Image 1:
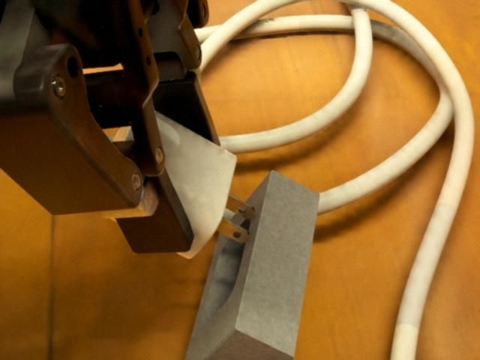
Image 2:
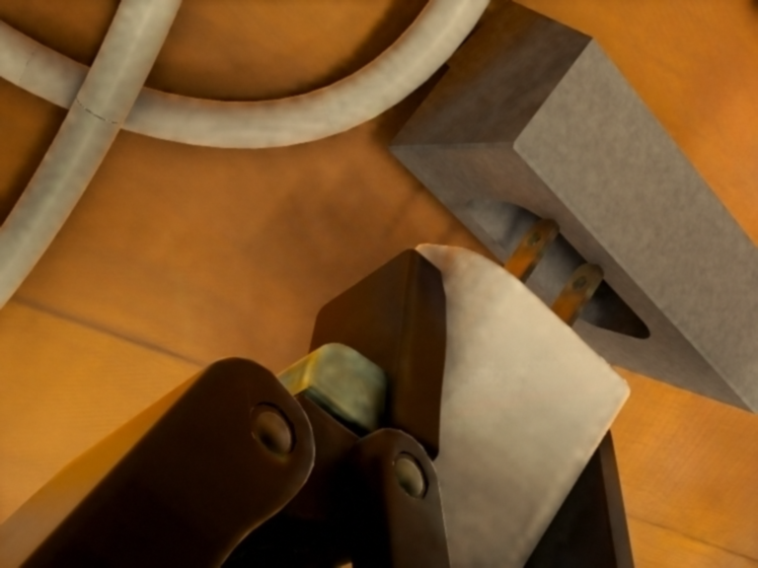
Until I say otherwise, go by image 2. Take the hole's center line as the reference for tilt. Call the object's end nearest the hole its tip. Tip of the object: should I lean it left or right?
Right.
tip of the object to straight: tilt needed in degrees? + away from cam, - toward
-2°
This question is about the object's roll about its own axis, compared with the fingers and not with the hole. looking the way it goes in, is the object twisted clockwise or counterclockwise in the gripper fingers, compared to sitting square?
counterclockwise
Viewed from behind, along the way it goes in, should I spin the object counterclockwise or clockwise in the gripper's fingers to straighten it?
clockwise
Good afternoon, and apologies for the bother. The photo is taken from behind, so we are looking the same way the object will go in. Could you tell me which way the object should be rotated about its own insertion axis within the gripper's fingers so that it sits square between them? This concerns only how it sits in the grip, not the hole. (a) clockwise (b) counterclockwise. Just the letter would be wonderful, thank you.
a
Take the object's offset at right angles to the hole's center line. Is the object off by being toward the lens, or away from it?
Toward the lens, 18.7 mm.
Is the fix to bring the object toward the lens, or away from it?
Away from the lens, 18.7 mm.
